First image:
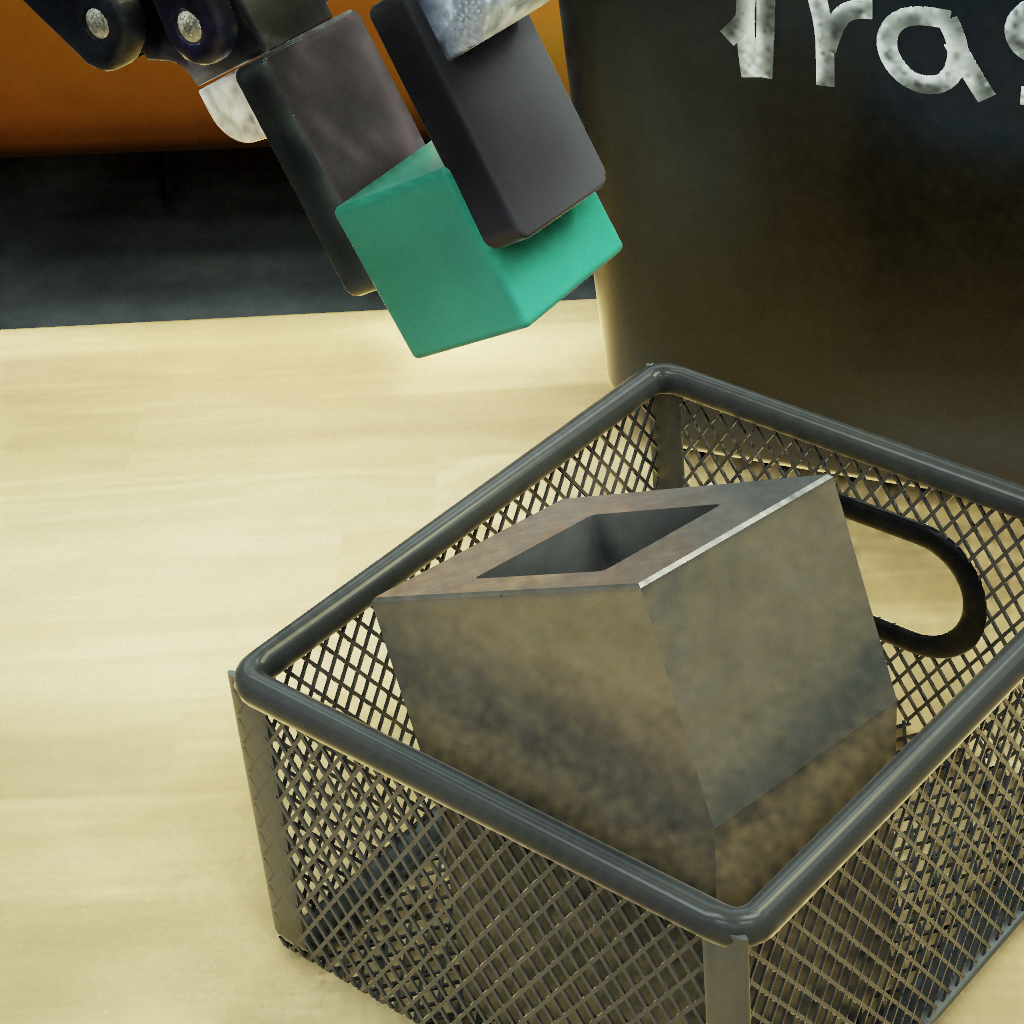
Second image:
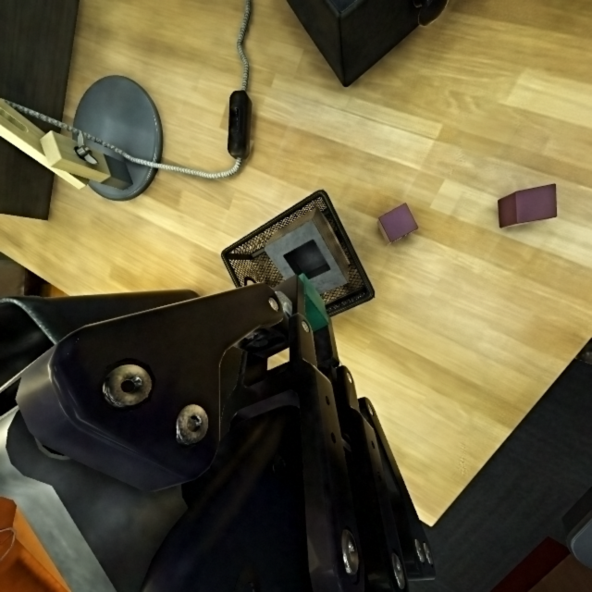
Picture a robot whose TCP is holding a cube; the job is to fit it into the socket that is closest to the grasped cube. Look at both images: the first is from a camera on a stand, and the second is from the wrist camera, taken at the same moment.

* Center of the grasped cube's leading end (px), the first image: [520, 305]
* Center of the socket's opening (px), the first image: [597, 541]
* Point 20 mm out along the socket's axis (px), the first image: [557, 412]
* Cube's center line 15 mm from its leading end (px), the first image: [471, 215]
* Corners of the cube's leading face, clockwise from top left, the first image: [412, 362], [512, 283], [628, 247], [528, 329]
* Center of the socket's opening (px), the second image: [306, 262]
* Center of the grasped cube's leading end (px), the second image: [297, 296]
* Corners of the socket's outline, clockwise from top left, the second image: [282, 255], [313, 238], [331, 269], [301, 283]
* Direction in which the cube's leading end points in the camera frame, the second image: [-0.03, -0.52, 0.85]
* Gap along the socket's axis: 35.7 mm
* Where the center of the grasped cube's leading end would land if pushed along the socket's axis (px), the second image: [305, 271]
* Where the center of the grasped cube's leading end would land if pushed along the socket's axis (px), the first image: [590, 532]

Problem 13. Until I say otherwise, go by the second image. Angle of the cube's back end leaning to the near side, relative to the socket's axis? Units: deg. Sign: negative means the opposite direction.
6

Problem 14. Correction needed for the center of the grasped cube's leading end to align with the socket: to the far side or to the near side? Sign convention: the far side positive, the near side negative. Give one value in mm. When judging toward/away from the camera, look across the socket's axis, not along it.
-7.6

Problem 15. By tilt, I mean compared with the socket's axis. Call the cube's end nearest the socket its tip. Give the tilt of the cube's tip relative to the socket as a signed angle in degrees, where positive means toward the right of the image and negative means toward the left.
-11°

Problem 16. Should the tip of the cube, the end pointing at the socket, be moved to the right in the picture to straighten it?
Yes

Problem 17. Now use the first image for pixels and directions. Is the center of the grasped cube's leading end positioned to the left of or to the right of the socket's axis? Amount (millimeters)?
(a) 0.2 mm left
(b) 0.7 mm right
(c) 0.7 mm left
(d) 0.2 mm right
c

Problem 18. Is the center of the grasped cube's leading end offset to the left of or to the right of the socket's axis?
Left

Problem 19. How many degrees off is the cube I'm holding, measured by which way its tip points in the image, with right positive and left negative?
11°

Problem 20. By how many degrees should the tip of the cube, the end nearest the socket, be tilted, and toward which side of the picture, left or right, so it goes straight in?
11° to the left
